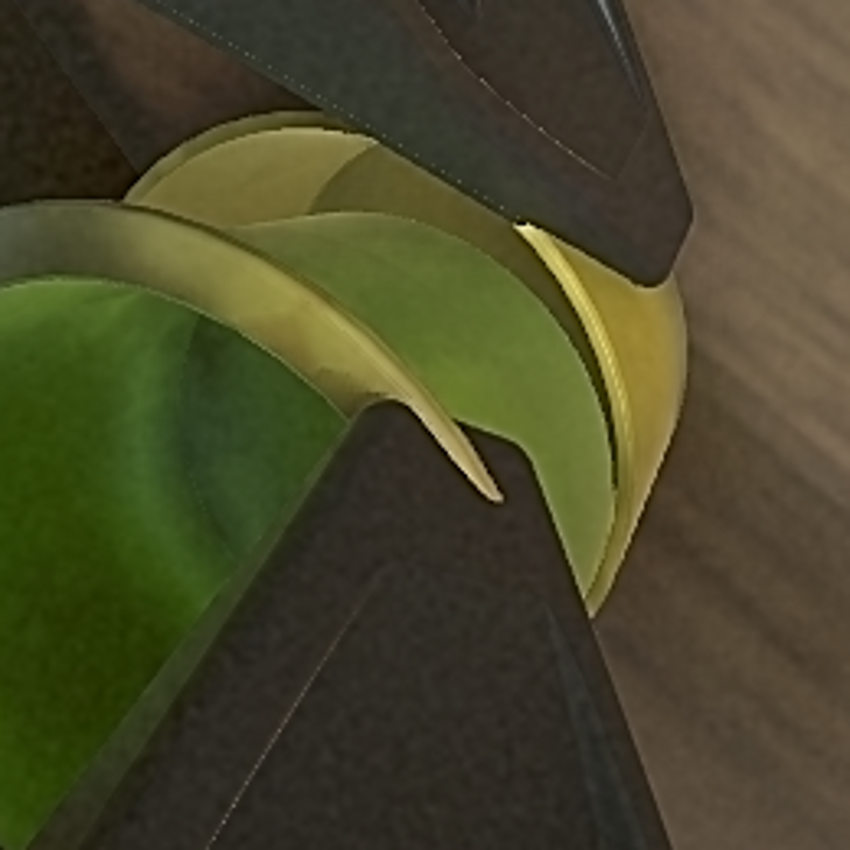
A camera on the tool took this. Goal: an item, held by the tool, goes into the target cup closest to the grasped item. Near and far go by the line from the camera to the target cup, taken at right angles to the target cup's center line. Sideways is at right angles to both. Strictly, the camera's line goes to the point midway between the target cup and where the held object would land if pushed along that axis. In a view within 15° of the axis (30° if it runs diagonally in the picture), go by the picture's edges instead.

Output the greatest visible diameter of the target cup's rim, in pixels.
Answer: 606 px
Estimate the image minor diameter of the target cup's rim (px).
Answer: 489 px
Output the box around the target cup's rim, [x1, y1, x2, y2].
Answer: [86, 131, 616, 701]
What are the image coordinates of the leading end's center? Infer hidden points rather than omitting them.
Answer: (381, 450)
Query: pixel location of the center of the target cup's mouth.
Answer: (328, 431)
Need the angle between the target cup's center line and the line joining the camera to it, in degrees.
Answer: 36°
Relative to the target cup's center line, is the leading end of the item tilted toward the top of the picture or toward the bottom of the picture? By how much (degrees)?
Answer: Up, 1°
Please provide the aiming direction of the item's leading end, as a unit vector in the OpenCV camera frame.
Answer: [0.52, -0.31, 0.80]
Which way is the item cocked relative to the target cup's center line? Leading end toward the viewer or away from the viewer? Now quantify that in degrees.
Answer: 0°
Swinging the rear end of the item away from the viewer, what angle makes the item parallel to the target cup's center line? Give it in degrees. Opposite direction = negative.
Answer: 0
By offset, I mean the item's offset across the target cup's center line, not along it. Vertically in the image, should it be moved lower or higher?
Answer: Higher
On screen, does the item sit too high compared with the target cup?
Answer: No
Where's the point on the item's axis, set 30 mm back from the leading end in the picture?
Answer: (172, 612)
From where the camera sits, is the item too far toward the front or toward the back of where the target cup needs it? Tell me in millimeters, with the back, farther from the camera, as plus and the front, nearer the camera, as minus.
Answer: -3.7 mm
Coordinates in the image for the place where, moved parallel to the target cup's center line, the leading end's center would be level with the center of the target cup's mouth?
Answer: (385, 447)
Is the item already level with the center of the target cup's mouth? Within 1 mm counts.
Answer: Yes
